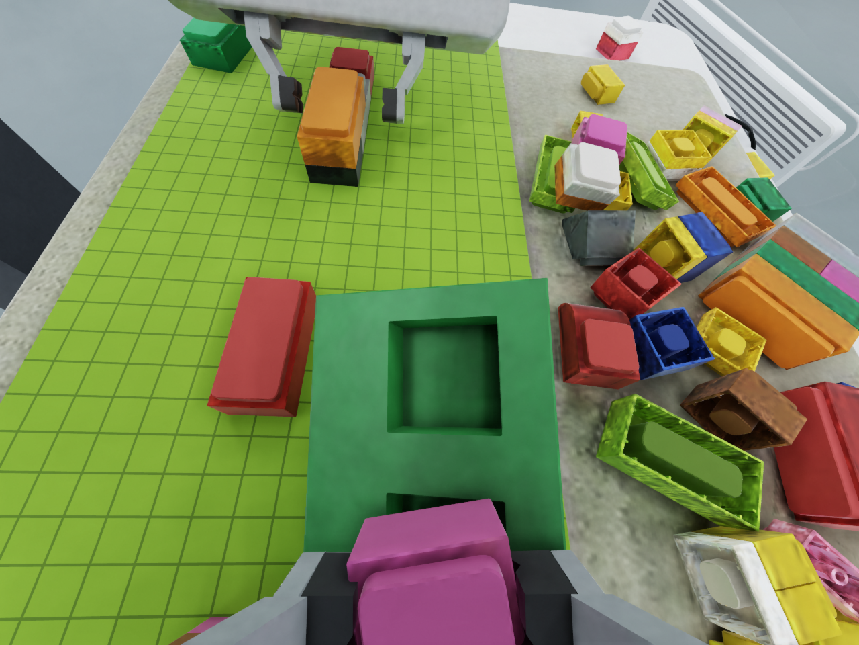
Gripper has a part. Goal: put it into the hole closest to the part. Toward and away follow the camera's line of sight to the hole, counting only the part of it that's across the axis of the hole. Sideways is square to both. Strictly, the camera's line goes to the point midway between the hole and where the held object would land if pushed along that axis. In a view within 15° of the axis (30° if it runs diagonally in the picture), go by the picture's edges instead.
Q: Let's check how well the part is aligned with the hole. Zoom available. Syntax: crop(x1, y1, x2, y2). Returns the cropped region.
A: crop(300, 365, 580, 645)
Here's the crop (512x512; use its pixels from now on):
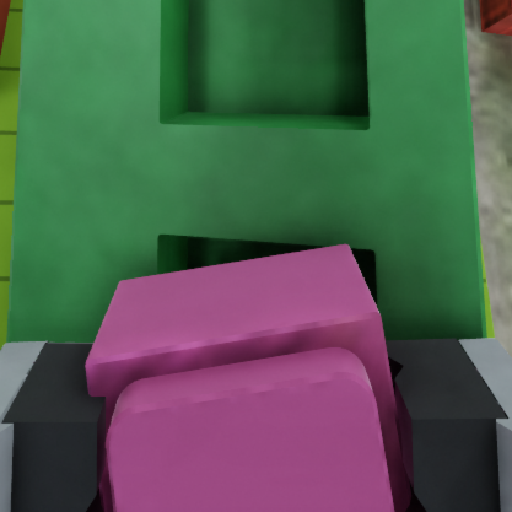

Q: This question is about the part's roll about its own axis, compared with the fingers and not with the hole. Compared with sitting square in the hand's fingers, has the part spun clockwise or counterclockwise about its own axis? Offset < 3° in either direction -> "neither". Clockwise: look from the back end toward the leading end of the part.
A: Counterclockwise

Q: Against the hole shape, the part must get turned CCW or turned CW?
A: CW

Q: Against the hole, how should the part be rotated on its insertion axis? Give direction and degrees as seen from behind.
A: Clockwise 8°

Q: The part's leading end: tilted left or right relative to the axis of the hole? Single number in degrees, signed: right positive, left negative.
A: -14

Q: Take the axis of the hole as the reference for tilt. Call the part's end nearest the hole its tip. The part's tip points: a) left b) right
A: a

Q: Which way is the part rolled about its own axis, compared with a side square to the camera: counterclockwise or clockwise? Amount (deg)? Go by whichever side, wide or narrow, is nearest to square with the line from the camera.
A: Counterclockwise, 7°

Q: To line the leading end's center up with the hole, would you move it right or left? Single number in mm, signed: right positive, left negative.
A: 0
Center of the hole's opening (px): (263, 363)
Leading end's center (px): (252, 386)
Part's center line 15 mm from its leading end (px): (255, 471)
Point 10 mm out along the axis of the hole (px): (247, 405)
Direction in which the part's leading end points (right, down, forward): [0.00, 0.12, 0.99]
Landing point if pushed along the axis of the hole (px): (261, 362)
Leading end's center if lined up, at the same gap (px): (254, 387)
